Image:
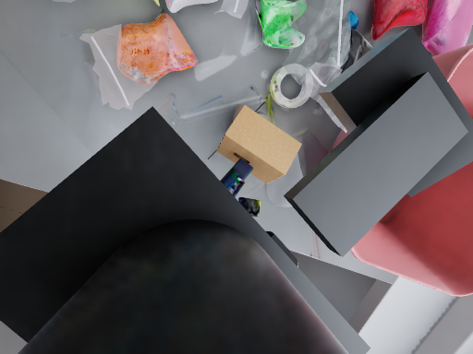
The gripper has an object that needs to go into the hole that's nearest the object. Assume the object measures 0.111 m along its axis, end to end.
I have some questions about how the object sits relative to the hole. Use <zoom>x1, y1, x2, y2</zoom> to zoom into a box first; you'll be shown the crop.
<zoom>200, 120, 300, 220</zoom>
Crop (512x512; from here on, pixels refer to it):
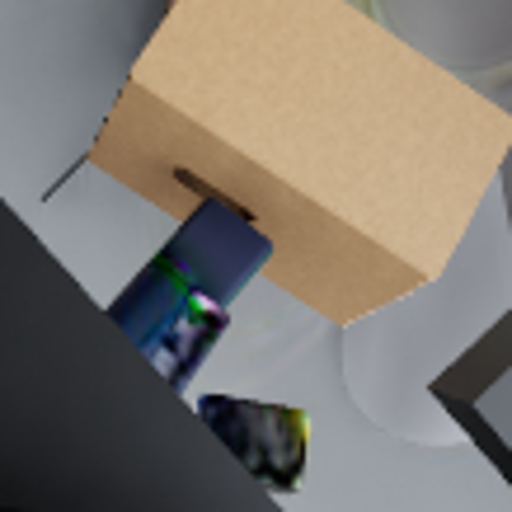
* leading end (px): [241, 224]
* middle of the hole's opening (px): [214, 196]
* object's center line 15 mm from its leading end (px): [186, 285]
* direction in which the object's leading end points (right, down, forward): [0.59, -0.66, 0.47]
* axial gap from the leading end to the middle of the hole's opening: 2 mm
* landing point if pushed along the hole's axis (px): [248, 212]
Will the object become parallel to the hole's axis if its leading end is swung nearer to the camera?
yes
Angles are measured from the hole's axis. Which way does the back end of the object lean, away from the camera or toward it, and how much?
Toward the camera, 10 degrees.
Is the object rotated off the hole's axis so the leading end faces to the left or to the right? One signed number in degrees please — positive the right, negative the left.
9
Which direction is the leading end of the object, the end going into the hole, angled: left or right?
right
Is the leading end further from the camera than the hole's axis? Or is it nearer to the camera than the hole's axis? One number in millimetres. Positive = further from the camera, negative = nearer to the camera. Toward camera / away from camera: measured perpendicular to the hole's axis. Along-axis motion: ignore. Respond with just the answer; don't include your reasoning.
-2
